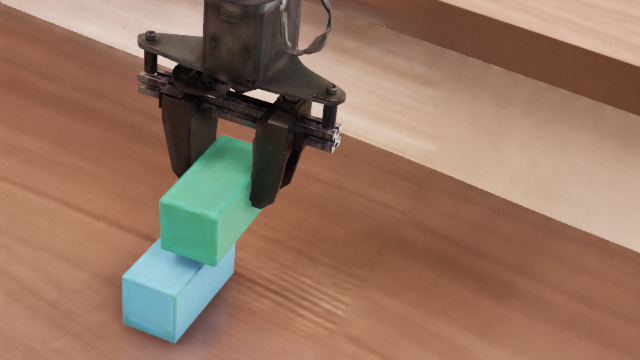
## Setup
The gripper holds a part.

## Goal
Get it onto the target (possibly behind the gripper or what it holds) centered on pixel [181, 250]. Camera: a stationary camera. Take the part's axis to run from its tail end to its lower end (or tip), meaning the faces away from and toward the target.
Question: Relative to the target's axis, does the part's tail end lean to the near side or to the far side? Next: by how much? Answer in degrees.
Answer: Near side, 2°

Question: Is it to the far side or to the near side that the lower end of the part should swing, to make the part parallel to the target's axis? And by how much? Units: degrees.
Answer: Near side, 2°

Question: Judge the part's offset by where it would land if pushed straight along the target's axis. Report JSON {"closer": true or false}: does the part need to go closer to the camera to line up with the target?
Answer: {"closer": true}

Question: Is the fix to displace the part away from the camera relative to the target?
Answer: No

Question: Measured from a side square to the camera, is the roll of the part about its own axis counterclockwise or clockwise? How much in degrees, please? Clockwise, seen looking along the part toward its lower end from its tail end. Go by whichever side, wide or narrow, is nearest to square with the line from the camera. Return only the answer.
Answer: Clockwise, 27°

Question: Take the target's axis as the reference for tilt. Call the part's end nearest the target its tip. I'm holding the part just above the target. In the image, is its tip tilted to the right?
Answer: Yes

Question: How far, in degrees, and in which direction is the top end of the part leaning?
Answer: 2° to the left

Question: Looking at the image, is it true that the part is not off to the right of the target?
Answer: No

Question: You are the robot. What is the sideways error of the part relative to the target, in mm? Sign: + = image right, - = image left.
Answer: +17 mm

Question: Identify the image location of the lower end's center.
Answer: (218, 222)

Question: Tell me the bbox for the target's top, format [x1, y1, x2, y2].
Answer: [119, 208, 237, 297]

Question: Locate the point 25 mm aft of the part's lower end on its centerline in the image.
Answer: (218, 180)

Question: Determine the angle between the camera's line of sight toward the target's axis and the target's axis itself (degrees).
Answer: 52°

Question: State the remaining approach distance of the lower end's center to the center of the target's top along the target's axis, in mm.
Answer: 9 mm

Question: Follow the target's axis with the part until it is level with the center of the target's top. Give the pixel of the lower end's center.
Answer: (217, 237)

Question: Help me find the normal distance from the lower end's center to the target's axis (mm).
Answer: 20 mm
